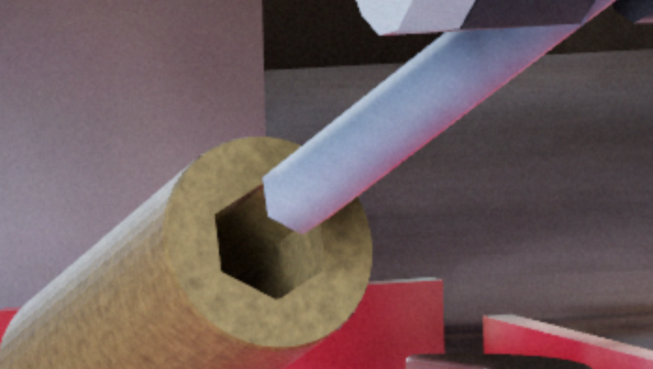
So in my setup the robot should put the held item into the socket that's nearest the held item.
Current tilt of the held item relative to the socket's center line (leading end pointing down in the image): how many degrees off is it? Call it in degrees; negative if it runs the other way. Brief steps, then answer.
Leading end at [297, 196]
30 mm back along its center line: [462, 70]
If it were straight, that would be at [440, 82]
The difference has a component of 14.6 px up in the image
At about 13.18 px/mm, that's 14.6 / 13.18 = 1.1 mm
Its tail end leans asin(1.1 / 30) = 2° that way, so its leading end points down in the image
Answer: +2
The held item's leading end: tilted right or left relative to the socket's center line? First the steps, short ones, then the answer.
Leading end at [297, 196]
30 mm back along its center line: [462, 70]
If it were straight, that would be at [440, 82]
The difference has a component of 22.9 px right
At about 12.94 px/mm, that's 22.9 / 12.94 = 1.8 mm
Its tail end leans asin(1.8 / 30) = 3° that way, so its leading end points left
Answer: Left
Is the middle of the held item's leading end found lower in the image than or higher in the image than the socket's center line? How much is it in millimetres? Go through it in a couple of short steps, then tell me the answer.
Leading end at [297, 196], socket at [270, 241]
Gap along the axis ≈ 6.1 mm
Pushed straight in, it lands at [269, 218]
Its miss has a component of 23.2 px up in the image
Scale that way ≈ 12.34 px/mm
Offset = 23.2 / 12.34 = 1.9 mm
Answer: 1.9 mm higher
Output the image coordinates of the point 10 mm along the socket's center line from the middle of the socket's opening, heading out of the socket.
[315, 206]
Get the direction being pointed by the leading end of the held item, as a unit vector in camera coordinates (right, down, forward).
[-0.36, 0.28, 0.89]
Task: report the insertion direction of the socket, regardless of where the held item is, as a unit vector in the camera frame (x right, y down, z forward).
[-0.30, 0.25, 0.92]
